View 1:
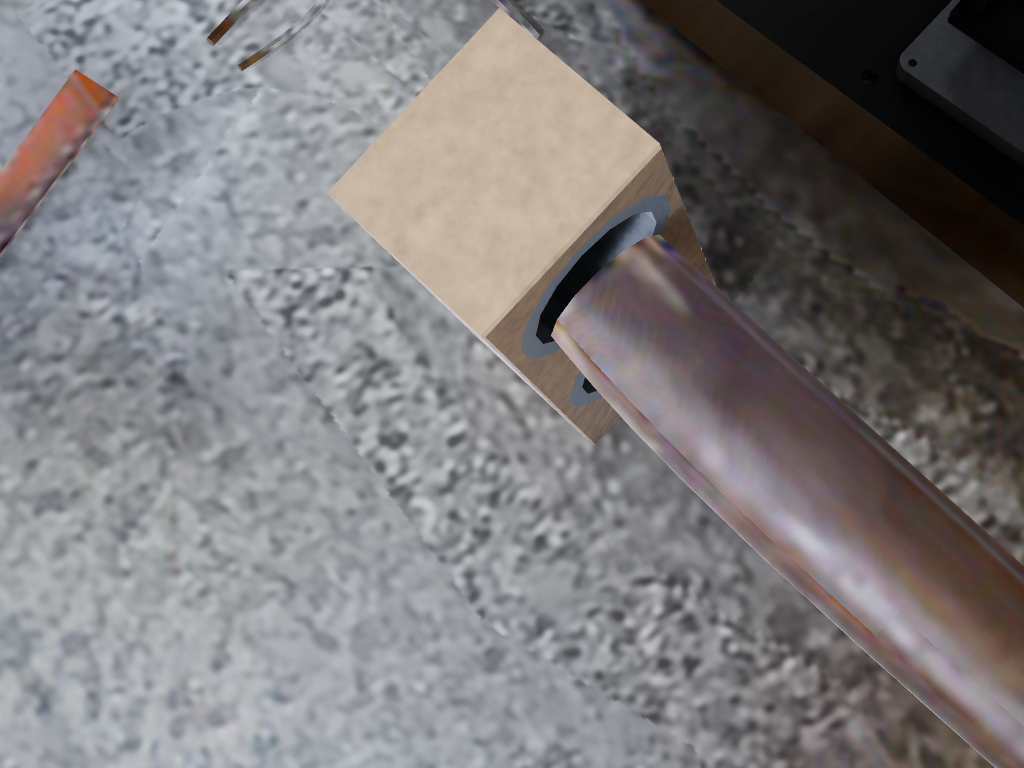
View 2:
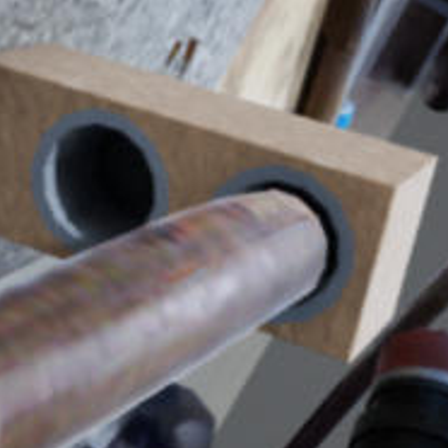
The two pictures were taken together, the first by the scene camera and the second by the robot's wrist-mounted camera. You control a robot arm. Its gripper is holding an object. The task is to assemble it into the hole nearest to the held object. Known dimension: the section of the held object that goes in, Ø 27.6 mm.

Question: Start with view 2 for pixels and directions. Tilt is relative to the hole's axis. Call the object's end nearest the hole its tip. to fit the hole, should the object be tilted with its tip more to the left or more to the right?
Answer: left
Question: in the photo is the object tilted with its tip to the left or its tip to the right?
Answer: right
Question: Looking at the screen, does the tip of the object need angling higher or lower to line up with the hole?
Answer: Higher
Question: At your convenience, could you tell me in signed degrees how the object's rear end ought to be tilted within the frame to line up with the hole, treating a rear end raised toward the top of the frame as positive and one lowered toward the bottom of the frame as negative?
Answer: -3°
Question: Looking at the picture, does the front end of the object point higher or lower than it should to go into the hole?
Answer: lower
